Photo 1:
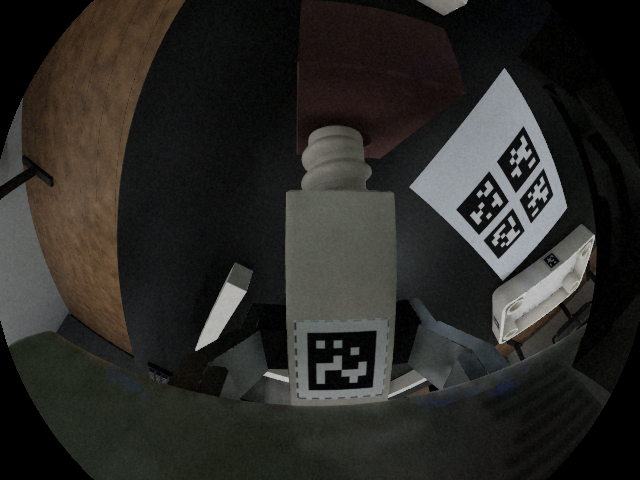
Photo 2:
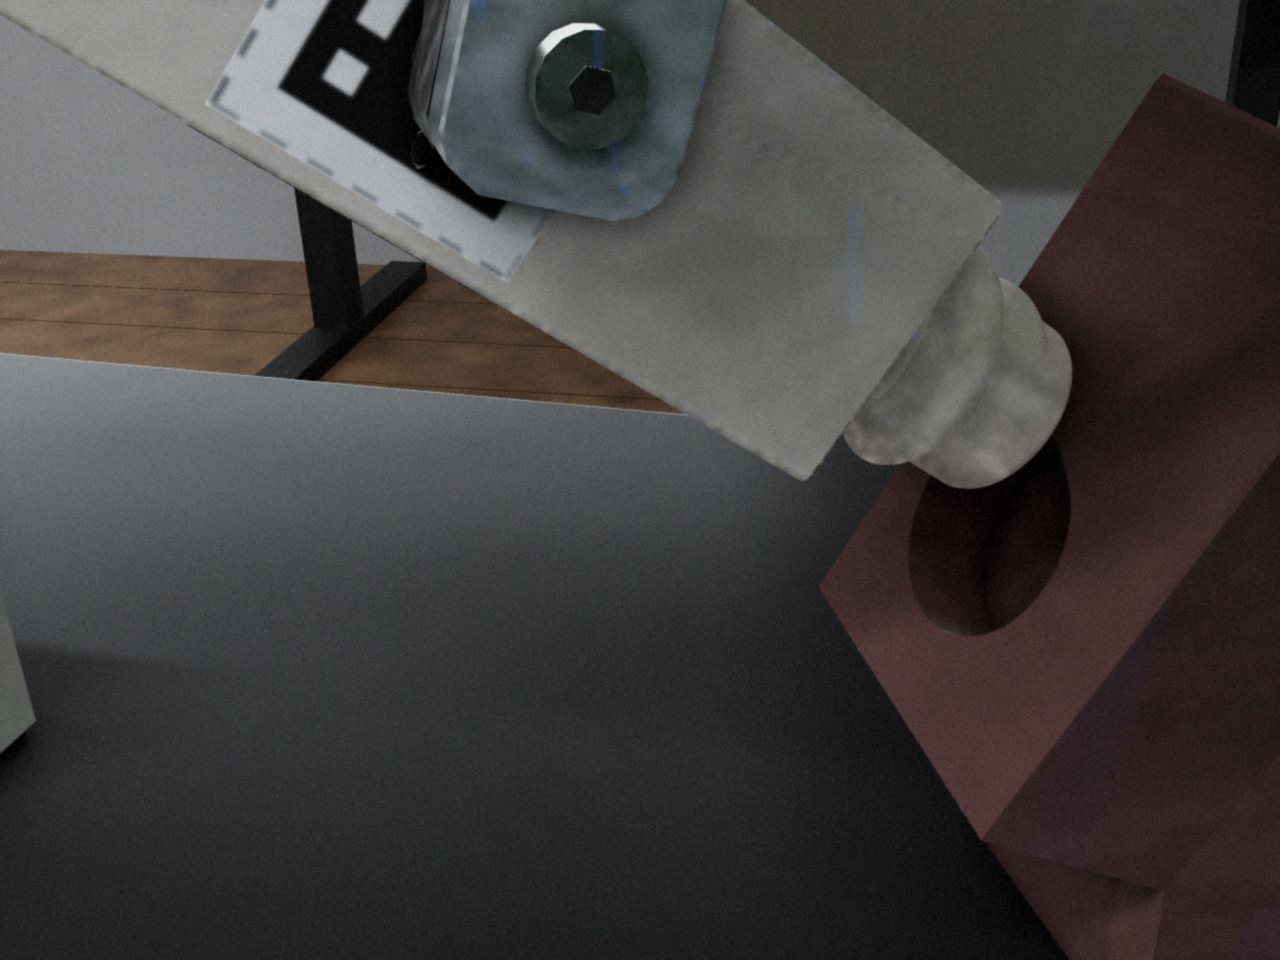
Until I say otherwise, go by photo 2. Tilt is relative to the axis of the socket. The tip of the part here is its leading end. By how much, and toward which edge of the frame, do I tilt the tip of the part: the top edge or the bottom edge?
7° toward the top edge
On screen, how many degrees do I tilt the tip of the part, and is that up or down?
7°, up
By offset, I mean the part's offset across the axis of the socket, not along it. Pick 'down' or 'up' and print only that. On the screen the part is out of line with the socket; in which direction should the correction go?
down
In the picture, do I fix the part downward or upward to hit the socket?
Fix it downward in the picture.
